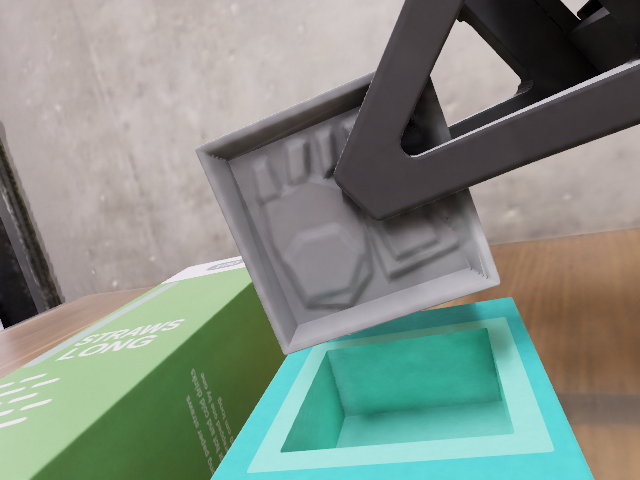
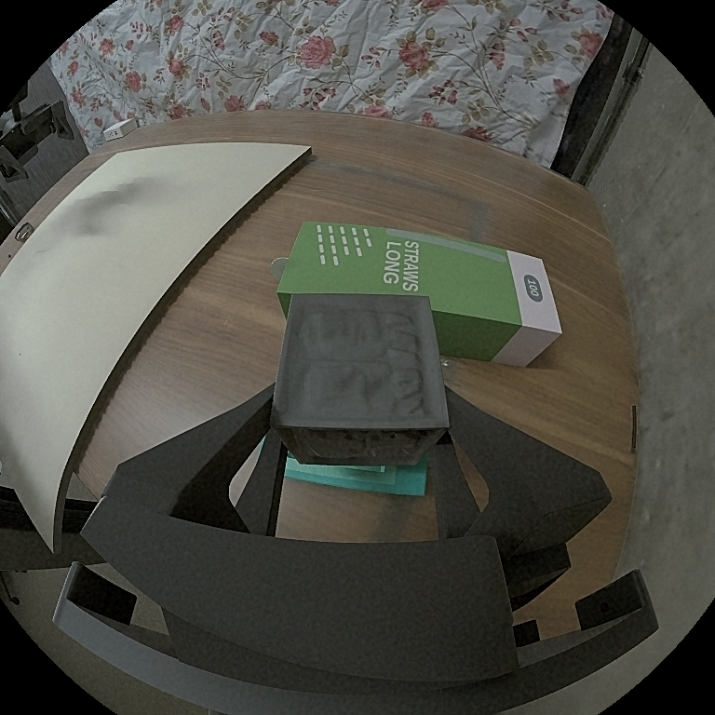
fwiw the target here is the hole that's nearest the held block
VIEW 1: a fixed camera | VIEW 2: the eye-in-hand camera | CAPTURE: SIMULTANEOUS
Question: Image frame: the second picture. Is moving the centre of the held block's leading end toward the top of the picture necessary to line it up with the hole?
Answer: Yes
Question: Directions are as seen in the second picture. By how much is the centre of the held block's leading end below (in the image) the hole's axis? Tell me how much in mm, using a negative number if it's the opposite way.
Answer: 2.7
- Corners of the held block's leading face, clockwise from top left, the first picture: [311, 288], [459, 236], [502, 285], [284, 357]
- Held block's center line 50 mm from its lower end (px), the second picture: [360, 356]
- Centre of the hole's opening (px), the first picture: [397, 381]
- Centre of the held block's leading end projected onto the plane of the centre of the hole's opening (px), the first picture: [404, 365]
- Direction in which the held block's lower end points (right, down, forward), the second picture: [-0.01, 0.54, 0.84]
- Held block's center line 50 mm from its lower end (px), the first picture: [321, 121]
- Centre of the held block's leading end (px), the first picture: [385, 287]
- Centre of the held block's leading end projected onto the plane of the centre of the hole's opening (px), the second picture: [357, 423]
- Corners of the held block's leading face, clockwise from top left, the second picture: [308, 364], [408, 366], [415, 465], [298, 464]
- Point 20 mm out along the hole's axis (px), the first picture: [381, 316]
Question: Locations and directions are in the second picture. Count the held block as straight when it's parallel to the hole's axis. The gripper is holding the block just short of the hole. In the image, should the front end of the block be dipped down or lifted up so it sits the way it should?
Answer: up
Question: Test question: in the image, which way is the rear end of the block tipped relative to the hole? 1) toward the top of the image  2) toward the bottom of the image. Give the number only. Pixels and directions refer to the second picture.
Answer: 1
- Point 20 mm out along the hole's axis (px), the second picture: [341, 409]
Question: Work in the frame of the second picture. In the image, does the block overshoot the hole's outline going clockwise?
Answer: No.
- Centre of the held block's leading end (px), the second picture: [358, 412]
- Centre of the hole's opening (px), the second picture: [342, 419]
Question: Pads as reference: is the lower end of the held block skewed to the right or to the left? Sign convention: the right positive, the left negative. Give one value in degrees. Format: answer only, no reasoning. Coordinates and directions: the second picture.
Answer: -0.3
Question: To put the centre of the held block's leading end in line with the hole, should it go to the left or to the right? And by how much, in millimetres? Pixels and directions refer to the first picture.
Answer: Left, 3.1 mm
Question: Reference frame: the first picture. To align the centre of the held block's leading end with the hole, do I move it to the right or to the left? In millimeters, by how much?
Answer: Left, 3.1 mm
